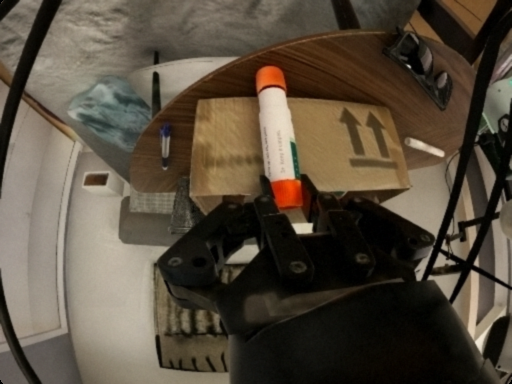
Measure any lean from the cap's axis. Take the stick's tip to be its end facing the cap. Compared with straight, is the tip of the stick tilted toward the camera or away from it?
The tip is tilted 6° toward the camera.
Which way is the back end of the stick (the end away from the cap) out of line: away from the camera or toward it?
Away from the camera
